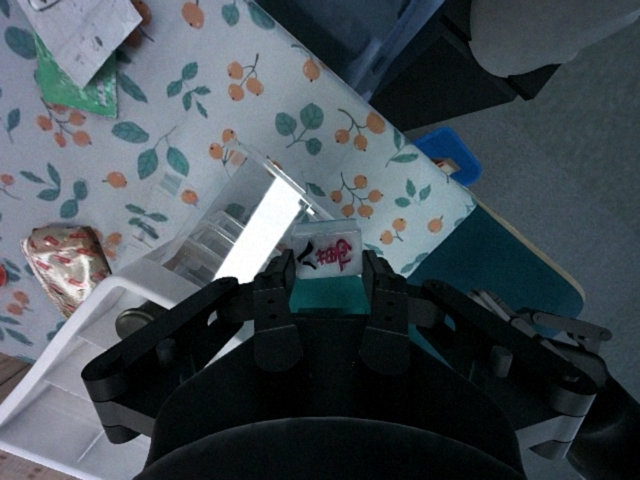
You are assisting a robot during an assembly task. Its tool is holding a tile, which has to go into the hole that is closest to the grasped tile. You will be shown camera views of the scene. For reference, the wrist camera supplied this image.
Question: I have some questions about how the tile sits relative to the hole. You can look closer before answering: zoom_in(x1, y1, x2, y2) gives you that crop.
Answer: zoom_in(250, 200, 410, 360)
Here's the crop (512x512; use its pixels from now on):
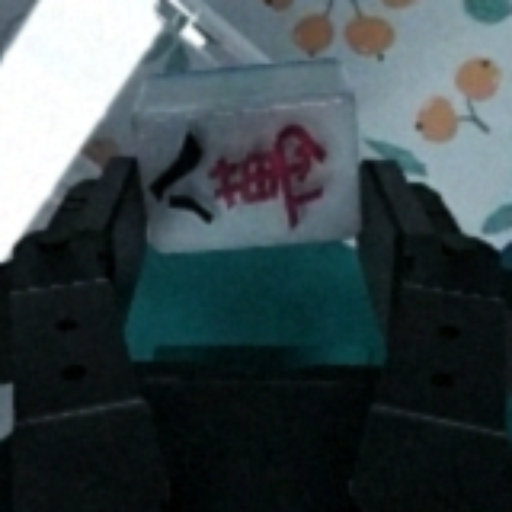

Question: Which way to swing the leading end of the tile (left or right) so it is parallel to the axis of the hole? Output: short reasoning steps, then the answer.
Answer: Leading end at (256, 223)
30 mm back along its center line: (242, 96)
If it were straight, that would be at (262, 92)
The difference has a component of 19.1 px left
At about 4.89 px/mm, that's 19.1 / 4.89 = 3.9 mm
Its back end leans asin(3.9 / 30) = 7° that way, so its leading end points right
Final answer: left

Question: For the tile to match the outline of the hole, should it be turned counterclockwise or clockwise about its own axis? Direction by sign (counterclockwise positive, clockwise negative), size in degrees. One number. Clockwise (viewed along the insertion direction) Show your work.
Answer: Across its leading end, its midline runs from (160, 230) to (354, 215)
Matched to the hole, that would run from (159, 234) to (353, 211)
So it's rolled about 4° clockwise
Final answer: +4

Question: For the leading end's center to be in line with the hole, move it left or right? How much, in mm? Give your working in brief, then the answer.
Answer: Leading end at (256, 223), hole at (270, 383)
Gap along the axis ≈ 25.7 mm
Pushed straight in, it lands at (251, 323)
Its miss has a component of 21.2 px left
Scale that way ≈ 4.61 px/mm
Offset = 21.2 / 4.61 = 4.6 mm
Final answer: 4.6 mm right

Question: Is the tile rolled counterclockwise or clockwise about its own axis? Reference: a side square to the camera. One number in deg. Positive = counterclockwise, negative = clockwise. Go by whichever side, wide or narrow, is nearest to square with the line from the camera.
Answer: -3

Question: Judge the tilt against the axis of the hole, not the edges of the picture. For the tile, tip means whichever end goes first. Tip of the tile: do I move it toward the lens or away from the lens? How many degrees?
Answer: Toward the lens, 5°

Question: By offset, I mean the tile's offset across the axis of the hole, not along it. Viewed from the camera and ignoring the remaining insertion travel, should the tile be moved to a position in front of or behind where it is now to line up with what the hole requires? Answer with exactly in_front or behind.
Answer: in_front

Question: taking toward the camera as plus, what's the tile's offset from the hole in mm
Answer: -20.9 mm

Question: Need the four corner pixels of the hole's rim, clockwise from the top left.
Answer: (154, 345), (373, 344), (404, 429), (147, 430)

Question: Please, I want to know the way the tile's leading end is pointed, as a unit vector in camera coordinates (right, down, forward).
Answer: [0.11, 0.91, 0.40]

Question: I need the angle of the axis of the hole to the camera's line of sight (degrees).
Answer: 52

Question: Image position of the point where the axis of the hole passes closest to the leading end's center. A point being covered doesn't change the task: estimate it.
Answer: (276, 273)

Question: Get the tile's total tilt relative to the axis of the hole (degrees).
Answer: 9
